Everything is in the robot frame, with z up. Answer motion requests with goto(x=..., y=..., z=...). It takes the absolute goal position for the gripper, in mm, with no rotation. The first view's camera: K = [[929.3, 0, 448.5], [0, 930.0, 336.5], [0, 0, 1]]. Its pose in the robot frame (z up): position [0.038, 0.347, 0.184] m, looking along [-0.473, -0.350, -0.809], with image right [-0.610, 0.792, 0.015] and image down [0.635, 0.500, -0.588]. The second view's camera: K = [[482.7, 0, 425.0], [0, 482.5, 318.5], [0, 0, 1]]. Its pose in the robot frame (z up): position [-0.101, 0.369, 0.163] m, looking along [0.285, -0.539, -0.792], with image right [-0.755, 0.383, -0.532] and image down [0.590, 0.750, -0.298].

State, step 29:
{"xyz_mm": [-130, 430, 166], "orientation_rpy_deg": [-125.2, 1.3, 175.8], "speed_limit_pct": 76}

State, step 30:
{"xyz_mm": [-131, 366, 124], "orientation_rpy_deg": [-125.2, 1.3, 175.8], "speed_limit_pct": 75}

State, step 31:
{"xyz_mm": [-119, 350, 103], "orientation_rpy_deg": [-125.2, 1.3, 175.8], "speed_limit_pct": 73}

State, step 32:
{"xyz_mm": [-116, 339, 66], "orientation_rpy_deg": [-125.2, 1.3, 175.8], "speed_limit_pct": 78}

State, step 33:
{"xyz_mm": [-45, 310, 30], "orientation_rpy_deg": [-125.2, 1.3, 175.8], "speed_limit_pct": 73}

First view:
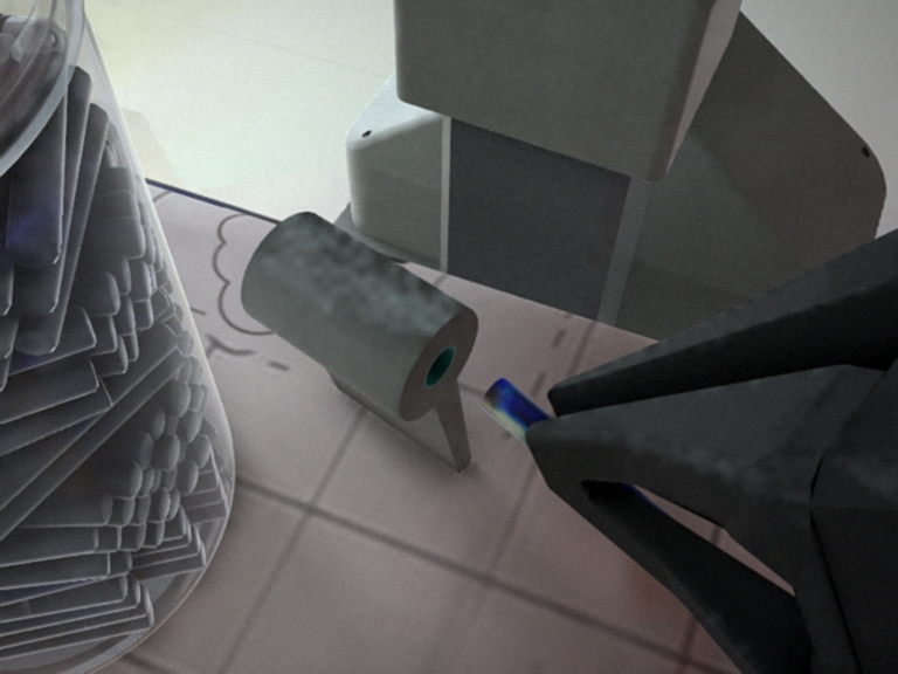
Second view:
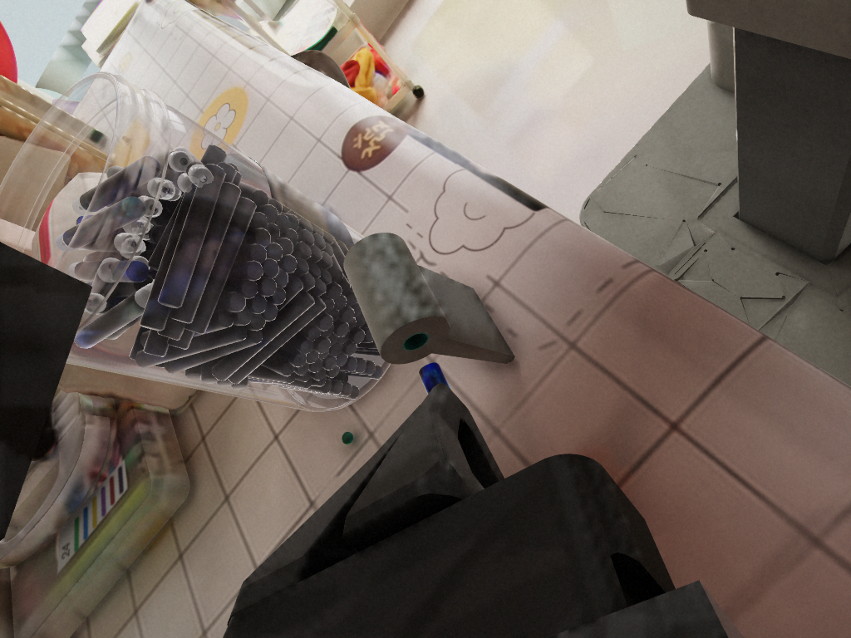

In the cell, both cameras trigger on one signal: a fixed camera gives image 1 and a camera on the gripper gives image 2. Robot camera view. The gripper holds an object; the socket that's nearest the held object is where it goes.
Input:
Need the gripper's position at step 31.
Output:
[-119, 350, 103]
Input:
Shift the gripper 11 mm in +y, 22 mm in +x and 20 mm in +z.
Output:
goto(x=-23, y=321, z=50)
